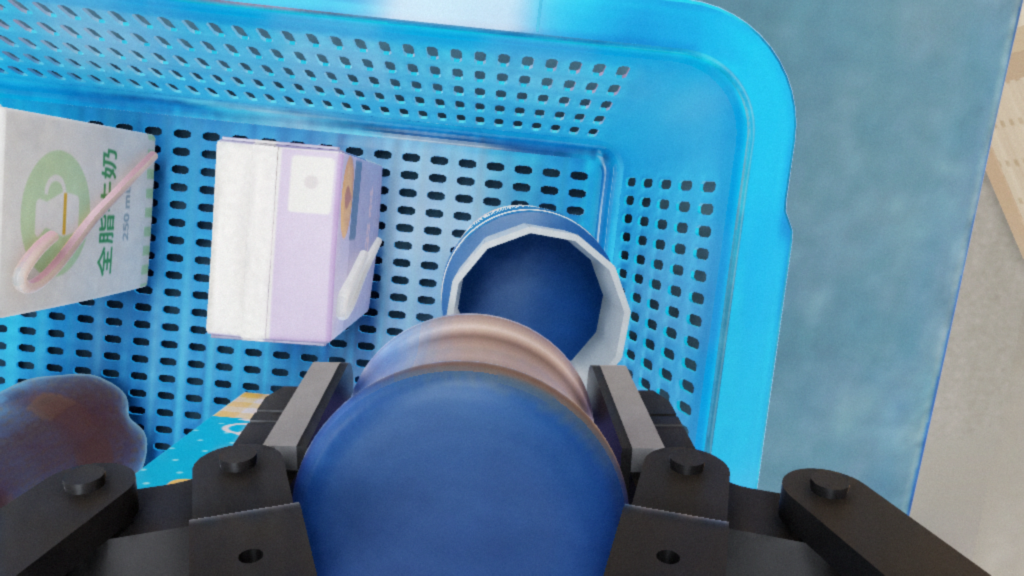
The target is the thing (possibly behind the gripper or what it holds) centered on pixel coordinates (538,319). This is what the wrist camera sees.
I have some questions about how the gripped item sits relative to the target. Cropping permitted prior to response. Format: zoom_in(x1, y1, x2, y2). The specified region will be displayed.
zoom_in(220, 76, 720, 576)
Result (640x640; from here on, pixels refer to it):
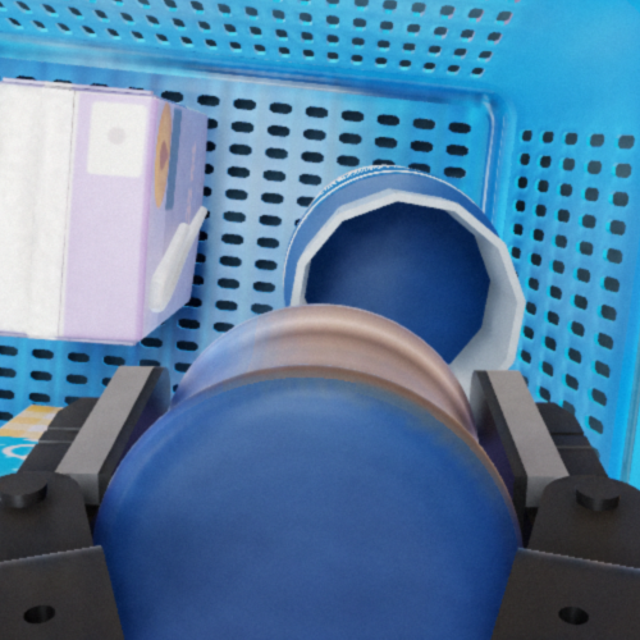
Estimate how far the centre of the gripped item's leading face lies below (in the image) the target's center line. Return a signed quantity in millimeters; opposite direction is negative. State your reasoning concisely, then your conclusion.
Leading end at (320, 457), target at (407, 311)
Gap along the axis ≈ 25.0 mm
Pushed straight on, it lands at (324, 417)
Its miss has a component of 105.3 px down in the image
Scale that way ≈ 5.76 px/mm
Offset = 105.3 / 5.76 = 18.3 mm
Answer: 18.3
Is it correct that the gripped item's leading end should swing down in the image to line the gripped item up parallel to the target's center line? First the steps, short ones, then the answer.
Leading end at (320, 457)
30 mm back along its center line: (310, 553)
If it were straight, that would be at (313, 527)
The difference has a component of 26.7 px down in the image
At about 8.11 px/mm, that's 26.7 / 8.11 = 3.3 mm
Its rear end leans asin(3.3 / 30) = 6° that way, so its leading end points up in the image
Answer: Yes
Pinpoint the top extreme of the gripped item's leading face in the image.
(318, 303)
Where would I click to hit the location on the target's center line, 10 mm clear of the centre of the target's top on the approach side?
(410, 320)
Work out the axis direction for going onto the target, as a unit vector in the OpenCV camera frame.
[-0.02, -0.10, 0.99]
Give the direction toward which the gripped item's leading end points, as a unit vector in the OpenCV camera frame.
[-0.01, -0.21, 0.98]
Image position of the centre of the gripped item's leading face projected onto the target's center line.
(416, 335)
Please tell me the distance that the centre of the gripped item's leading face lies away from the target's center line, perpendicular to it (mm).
23.1 mm
